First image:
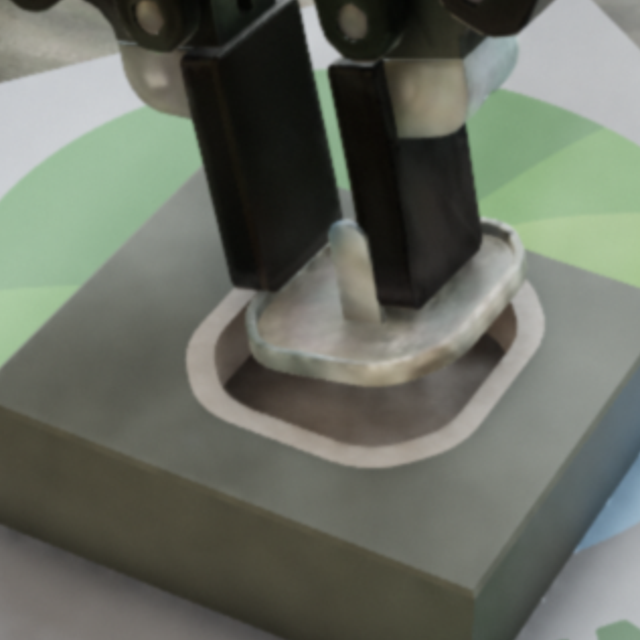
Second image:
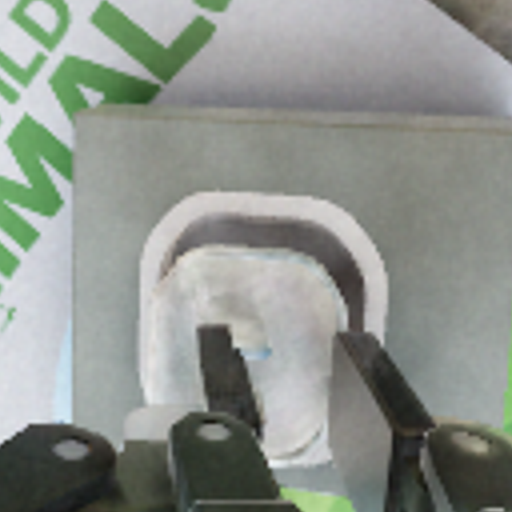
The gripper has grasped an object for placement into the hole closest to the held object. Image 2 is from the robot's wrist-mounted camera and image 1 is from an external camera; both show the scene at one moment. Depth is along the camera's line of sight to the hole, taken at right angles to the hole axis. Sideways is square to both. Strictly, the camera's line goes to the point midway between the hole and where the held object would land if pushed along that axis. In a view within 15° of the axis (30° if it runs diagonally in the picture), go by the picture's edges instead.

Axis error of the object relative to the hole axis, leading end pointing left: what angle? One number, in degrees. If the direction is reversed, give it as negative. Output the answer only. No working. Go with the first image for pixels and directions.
-11
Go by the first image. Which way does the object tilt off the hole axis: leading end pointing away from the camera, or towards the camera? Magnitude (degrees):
Towards, 7°
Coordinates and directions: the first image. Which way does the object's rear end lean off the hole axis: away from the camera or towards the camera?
Away
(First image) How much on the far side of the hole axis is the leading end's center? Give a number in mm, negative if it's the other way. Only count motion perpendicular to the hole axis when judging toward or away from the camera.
2.2
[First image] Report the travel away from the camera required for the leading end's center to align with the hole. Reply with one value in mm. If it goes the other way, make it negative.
-2.2
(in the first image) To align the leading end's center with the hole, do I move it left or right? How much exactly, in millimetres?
Left, 2.9 mm
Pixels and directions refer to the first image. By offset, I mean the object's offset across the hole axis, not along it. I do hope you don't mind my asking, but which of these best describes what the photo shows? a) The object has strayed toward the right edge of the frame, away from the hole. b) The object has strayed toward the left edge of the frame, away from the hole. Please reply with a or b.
a
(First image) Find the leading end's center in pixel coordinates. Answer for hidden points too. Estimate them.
[388, 304]
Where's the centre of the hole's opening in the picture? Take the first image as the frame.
[366, 338]
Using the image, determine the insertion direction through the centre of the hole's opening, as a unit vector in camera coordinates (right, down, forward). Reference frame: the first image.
[0.00, 0.76, 0.65]
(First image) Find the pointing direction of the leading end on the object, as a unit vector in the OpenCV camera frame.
[0.18, 0.83, 0.53]
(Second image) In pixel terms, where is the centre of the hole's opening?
[256, 329]
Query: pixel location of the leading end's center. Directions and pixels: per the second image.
[243, 353]
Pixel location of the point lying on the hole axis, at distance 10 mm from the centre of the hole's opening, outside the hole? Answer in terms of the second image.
[248, 347]
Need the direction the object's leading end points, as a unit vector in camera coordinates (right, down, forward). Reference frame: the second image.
[0.12, -0.19, 0.98]
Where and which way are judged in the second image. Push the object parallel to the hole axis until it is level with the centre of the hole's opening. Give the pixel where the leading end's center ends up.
[246, 345]
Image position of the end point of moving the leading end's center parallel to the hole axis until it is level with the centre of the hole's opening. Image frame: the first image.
[387, 328]
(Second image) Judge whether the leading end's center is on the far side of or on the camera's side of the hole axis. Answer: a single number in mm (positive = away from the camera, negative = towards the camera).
3.6
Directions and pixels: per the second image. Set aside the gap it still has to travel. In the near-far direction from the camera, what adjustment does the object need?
Move it nearer the camera.
